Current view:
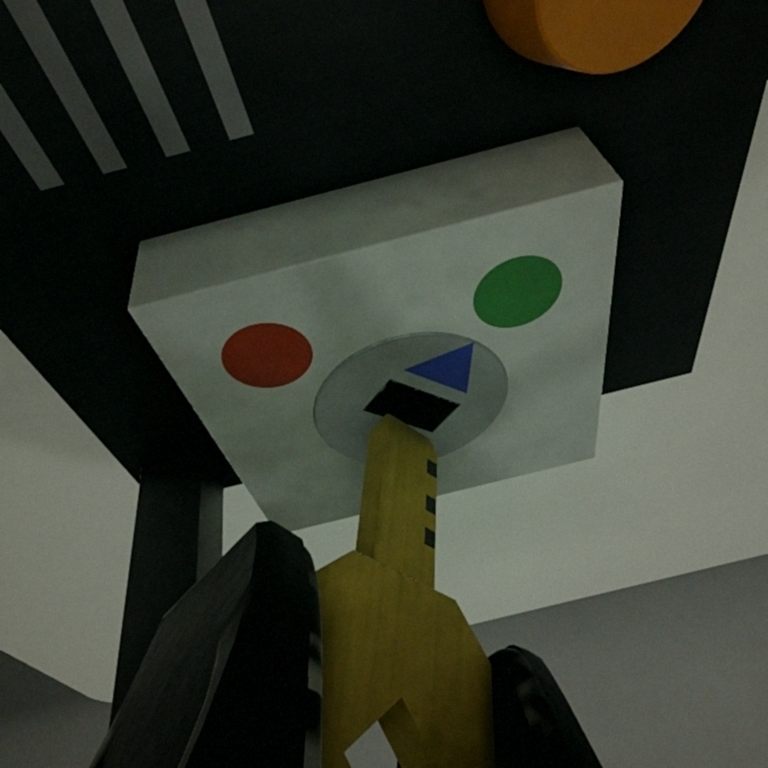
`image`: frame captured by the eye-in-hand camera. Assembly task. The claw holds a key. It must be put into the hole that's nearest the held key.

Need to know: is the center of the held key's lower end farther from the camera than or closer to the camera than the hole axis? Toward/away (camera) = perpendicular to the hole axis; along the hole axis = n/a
closer
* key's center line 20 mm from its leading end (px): (396, 551)

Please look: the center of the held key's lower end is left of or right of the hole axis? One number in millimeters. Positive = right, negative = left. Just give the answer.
-2

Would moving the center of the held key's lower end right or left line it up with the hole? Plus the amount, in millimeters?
2 mm right
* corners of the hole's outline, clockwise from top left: (391, 383), (454, 405), (431, 428), (368, 408)
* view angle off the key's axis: 50 degrees
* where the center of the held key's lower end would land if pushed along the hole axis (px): (399, 406)
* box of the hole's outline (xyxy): [368, 383, 454, 428]
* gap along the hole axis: 4 mm
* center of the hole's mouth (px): (412, 407)
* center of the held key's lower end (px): (404, 428)

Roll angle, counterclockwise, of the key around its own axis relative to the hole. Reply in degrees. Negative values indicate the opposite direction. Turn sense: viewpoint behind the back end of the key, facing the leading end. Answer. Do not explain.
-6

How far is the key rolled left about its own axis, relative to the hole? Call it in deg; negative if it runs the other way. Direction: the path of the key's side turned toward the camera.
-6

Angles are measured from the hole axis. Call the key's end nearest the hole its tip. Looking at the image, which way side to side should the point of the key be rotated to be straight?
Left

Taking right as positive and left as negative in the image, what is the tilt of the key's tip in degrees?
13°

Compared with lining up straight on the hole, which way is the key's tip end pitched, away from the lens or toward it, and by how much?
Away from the lens, 4°

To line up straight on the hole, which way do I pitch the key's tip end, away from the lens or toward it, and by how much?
Toward the lens, 4°
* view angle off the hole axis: 50 degrees
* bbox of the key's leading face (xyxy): [374, 408, 434, 446]
